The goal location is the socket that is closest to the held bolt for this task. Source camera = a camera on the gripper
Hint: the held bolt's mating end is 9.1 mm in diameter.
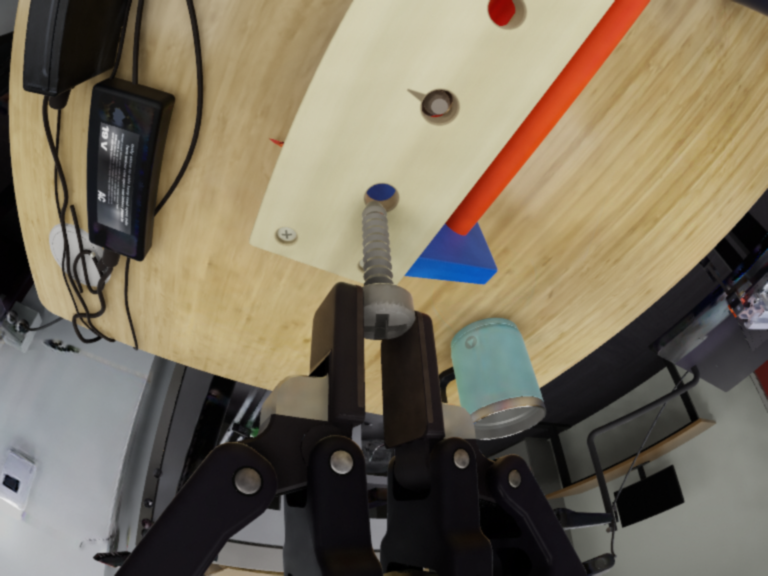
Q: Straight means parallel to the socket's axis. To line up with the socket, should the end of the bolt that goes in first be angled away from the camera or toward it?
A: away

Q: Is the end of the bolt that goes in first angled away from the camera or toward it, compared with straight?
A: toward

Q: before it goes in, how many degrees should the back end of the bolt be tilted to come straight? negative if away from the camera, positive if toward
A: +10°

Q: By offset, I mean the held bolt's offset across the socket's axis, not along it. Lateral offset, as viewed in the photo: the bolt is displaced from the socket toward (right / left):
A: Left

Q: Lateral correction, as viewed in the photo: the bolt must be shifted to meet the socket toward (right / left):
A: Right

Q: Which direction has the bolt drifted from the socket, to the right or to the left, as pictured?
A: It has drifted to the left.

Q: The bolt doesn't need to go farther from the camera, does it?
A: No, it doesn't.

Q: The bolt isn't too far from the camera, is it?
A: Yes, it is.

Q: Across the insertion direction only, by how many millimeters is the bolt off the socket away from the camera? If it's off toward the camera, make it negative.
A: +1.5 mm
